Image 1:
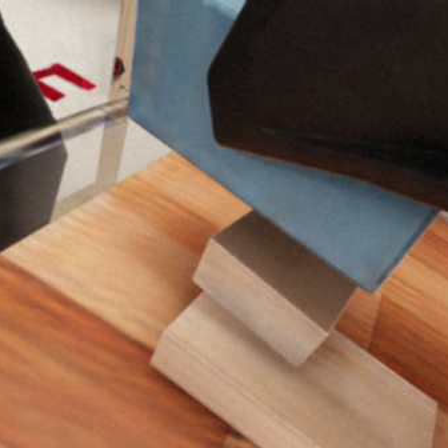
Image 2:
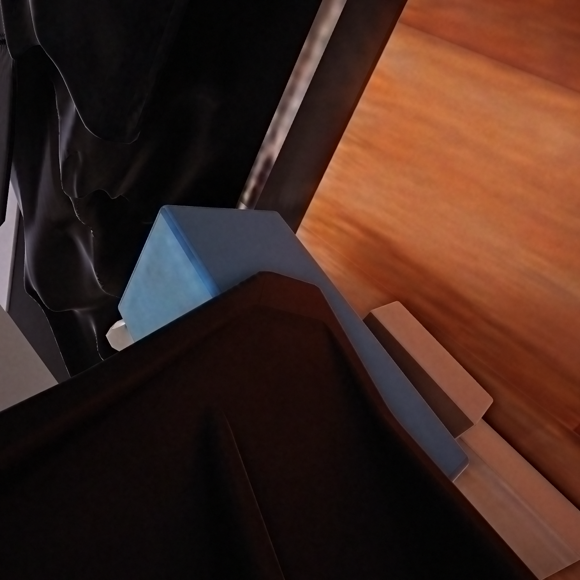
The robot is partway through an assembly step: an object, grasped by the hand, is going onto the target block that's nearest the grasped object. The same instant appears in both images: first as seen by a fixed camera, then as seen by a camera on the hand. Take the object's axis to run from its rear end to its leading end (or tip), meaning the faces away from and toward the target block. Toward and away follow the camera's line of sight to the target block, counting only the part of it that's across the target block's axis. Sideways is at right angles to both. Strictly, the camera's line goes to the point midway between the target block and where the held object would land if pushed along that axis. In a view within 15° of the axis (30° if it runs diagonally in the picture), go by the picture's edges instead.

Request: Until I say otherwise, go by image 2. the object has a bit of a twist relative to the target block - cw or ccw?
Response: cw

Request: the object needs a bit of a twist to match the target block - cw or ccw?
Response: ccw

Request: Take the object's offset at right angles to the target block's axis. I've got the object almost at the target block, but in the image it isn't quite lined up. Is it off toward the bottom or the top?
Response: top

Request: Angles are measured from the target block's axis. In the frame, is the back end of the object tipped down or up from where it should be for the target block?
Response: up

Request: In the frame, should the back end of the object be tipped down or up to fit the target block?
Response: down

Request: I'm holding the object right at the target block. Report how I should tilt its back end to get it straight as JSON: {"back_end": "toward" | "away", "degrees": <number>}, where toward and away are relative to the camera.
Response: {"back_end": "toward", "degrees": 2}
